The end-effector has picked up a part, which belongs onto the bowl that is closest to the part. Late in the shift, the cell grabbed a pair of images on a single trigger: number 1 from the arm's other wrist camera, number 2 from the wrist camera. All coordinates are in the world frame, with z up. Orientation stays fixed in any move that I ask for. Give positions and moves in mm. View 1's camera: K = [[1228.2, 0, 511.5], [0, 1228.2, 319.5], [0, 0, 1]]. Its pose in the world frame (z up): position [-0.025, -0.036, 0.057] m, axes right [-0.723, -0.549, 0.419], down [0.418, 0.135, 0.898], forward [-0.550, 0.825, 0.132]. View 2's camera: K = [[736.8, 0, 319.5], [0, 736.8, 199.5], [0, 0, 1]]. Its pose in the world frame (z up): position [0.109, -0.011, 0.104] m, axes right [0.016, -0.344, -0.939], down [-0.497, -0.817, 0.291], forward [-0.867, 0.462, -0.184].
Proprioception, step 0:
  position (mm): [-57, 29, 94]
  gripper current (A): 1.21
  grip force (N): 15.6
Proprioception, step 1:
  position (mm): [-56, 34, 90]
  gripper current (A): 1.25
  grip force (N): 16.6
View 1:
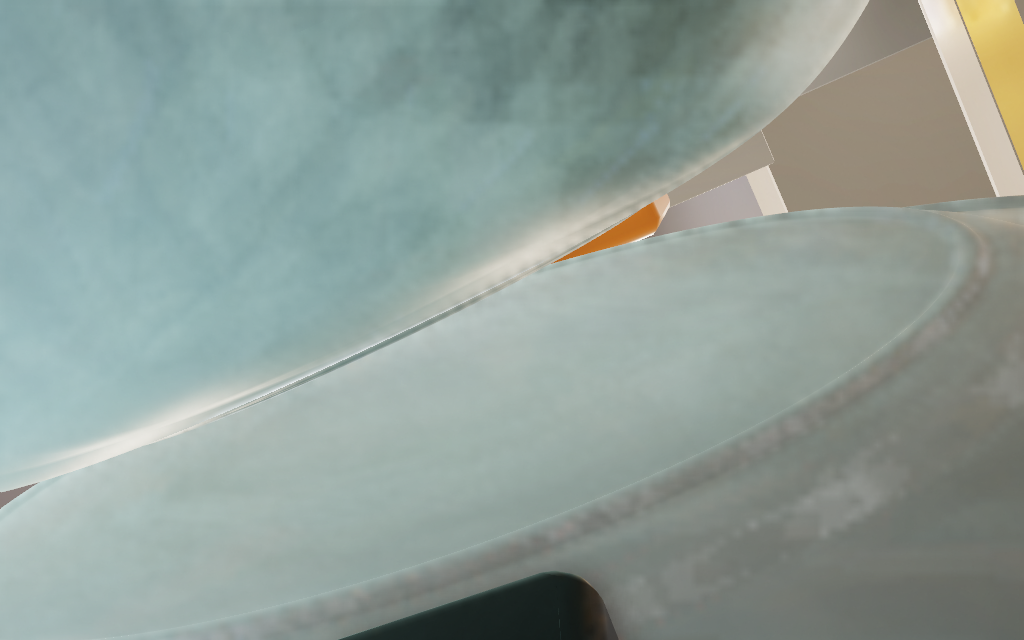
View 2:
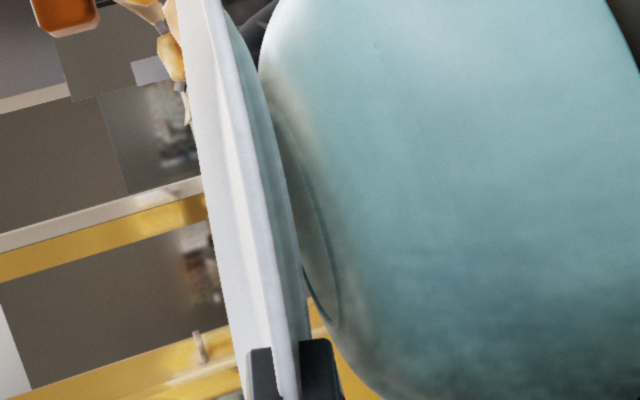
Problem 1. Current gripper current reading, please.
1.25 A

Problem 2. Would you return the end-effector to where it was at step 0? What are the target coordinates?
[-57, 29, 94]

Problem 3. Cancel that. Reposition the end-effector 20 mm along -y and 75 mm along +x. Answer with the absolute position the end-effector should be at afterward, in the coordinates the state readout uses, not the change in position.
[19, 14, 90]
